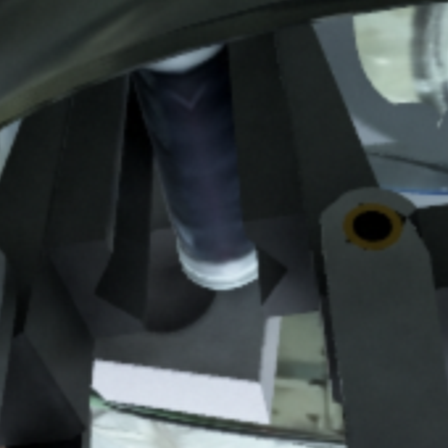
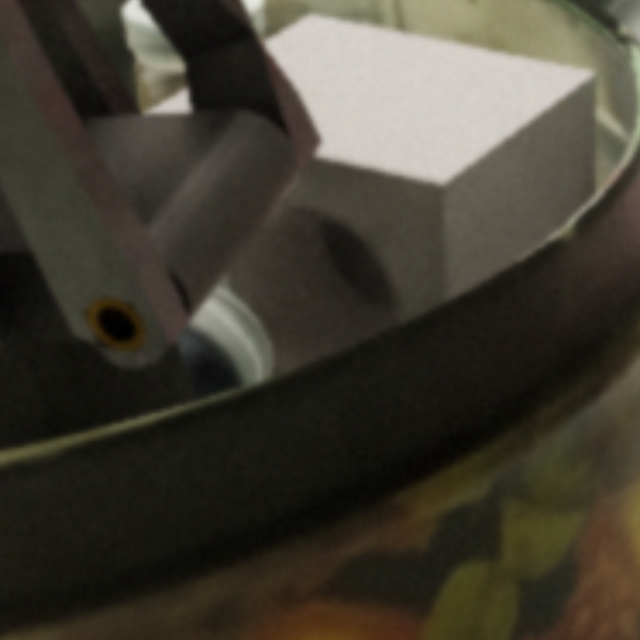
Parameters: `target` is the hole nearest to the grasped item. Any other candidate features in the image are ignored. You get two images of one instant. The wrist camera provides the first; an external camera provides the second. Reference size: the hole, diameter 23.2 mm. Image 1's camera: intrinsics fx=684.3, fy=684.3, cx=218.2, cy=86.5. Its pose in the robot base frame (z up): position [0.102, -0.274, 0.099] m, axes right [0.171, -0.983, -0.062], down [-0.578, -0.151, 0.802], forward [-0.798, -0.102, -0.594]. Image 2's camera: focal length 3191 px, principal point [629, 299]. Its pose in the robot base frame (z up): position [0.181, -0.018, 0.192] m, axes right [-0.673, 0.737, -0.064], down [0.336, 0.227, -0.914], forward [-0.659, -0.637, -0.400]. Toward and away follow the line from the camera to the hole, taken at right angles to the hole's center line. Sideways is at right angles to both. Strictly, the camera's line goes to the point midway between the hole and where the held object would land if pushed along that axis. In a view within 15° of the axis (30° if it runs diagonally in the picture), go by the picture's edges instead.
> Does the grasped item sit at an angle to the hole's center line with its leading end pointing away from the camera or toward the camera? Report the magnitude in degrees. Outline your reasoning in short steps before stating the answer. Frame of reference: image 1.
If it were straight, the grasped item would be seen about 24° from end-on
It's seen about 42° from end-on
Its back end leans 42 - 24 = 18° away from the camera, so its leading end points toward the camera
So: toward, 18°
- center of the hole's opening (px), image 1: [165, 278]
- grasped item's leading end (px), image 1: [227, 252]
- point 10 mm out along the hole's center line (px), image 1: [156, 259]
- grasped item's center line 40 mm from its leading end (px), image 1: [191, 100]
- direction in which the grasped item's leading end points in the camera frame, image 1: [0.17, 0.81, 0.57]
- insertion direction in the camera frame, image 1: [0.11, 0.60, 0.79]
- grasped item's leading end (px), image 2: [197, 331]
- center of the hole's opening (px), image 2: [312, 298]
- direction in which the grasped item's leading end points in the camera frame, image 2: [0.33, -0.65, 0.68]
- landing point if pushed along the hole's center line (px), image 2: [218, 316]
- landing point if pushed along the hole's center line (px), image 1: [229, 260]
